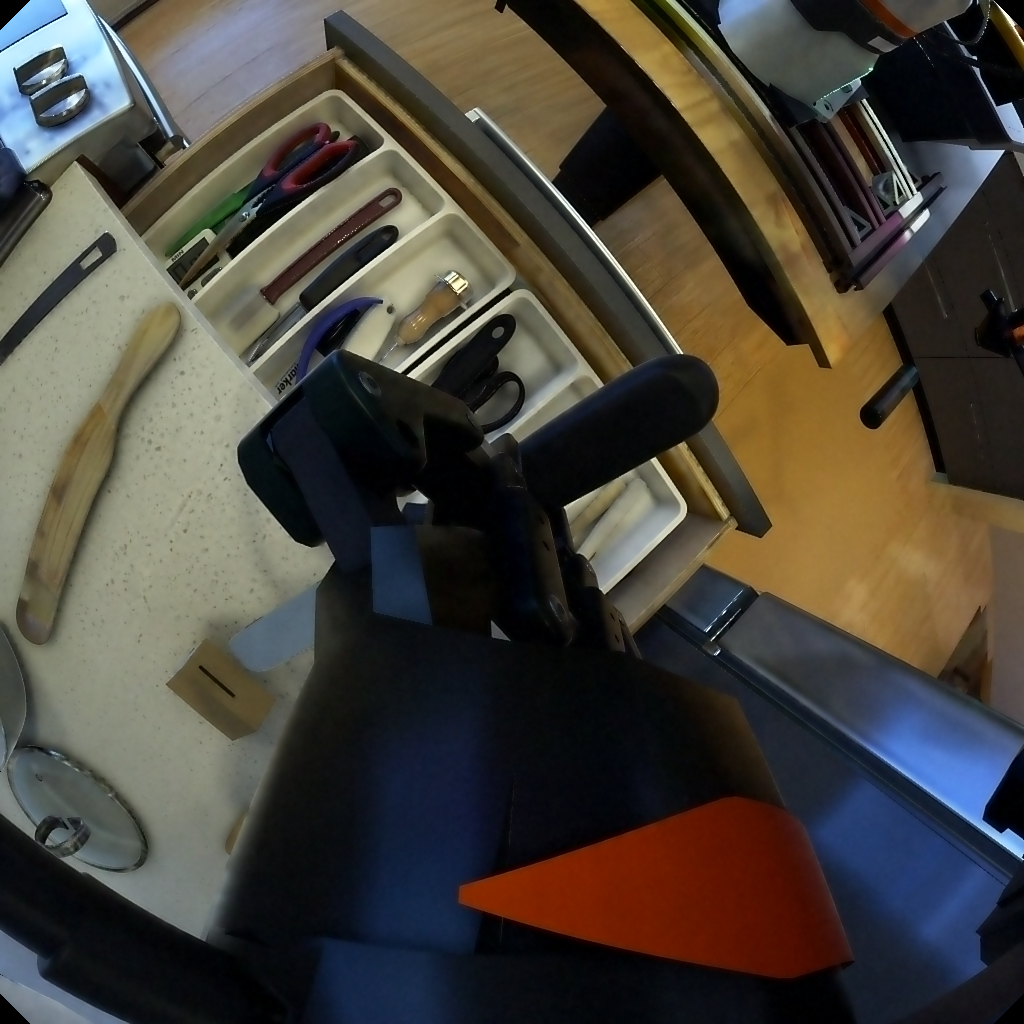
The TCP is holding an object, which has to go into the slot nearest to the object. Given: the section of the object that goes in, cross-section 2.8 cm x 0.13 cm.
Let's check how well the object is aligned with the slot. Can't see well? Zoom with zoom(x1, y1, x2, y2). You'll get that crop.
zoom(170, 560, 340, 730)
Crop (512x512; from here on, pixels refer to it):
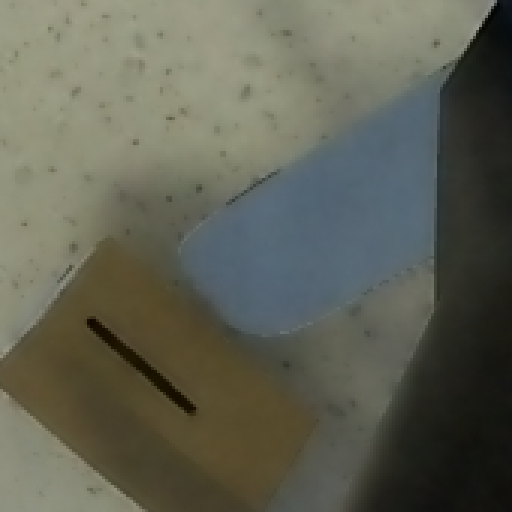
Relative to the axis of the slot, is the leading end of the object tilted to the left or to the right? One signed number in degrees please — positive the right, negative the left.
-6
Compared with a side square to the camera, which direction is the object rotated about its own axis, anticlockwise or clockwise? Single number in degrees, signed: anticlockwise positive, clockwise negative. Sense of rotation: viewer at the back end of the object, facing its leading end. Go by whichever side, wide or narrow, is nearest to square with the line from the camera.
14
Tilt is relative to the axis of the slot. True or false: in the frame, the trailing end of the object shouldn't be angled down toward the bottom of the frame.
False
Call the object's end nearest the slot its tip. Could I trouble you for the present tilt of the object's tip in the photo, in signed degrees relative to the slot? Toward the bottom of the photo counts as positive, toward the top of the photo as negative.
+5°
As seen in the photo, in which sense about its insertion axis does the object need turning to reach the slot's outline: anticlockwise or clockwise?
anticlockwise
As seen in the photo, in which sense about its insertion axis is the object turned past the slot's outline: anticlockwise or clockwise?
clockwise
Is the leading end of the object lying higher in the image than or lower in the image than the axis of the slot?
higher
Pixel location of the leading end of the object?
[206, 304]
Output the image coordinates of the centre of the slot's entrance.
[142, 366]
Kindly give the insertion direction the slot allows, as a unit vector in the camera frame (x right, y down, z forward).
[-0.75, 0.48, 0.45]
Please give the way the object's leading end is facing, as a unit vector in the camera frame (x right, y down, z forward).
[-0.81, 0.48, 0.34]
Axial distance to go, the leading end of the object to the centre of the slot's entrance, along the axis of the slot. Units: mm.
22 mm
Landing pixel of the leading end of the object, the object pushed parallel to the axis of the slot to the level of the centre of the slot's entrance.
[171, 330]
